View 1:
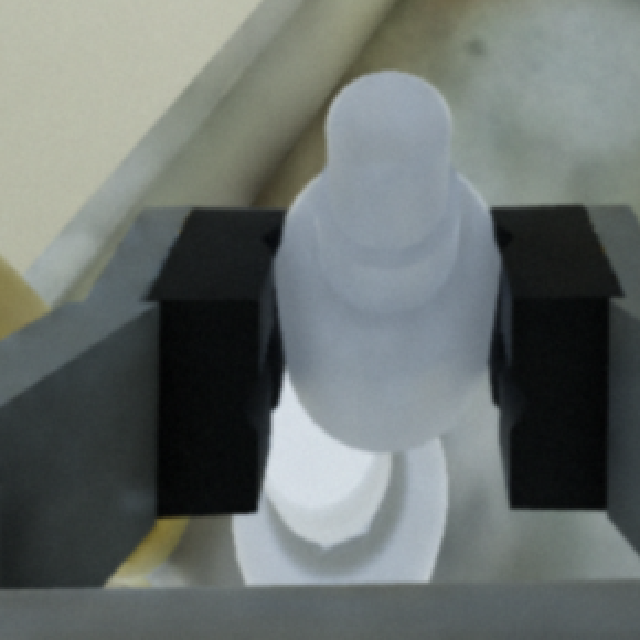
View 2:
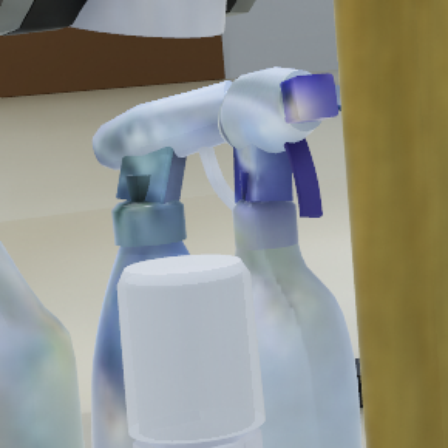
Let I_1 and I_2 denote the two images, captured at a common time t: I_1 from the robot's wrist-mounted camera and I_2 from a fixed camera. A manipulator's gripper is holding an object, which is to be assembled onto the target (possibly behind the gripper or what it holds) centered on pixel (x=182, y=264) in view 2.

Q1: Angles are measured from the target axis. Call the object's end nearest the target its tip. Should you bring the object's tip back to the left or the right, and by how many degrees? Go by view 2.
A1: The right, 8°

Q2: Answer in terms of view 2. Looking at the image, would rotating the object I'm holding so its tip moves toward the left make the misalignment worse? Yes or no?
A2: Yes

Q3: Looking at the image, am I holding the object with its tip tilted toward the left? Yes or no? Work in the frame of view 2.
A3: Yes

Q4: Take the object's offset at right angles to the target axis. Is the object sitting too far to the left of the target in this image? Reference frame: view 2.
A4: Yes

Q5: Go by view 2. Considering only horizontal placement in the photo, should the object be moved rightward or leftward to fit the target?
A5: It should be moved rightward.

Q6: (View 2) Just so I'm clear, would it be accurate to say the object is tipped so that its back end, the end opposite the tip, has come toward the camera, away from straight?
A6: Yes

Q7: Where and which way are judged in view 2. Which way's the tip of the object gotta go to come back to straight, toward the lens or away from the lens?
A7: Toward

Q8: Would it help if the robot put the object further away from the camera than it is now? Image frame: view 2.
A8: Yes

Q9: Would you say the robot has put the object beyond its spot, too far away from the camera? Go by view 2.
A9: No

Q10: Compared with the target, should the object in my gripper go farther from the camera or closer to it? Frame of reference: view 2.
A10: It should go farther from the camera.
